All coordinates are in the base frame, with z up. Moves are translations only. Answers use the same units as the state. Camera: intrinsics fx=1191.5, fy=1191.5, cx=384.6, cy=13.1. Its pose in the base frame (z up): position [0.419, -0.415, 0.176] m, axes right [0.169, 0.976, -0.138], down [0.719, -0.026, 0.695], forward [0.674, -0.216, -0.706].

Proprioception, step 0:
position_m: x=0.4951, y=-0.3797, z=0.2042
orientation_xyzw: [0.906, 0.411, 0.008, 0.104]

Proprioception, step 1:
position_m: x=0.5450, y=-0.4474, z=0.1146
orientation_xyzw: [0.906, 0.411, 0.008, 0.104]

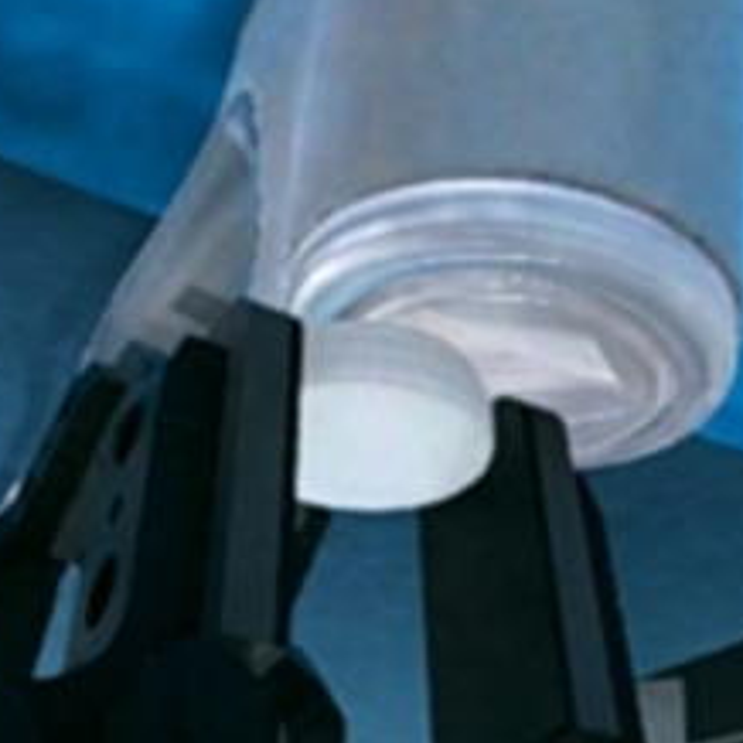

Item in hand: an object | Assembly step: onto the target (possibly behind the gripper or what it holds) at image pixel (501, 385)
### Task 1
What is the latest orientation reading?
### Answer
[0.906, 0.411, 0.008, 0.104]
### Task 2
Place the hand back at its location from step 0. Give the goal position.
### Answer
x=0.4951, y=-0.3797, z=0.2042
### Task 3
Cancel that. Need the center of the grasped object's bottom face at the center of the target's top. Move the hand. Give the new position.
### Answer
x=0.5507, y=-0.4320, z=0.1109
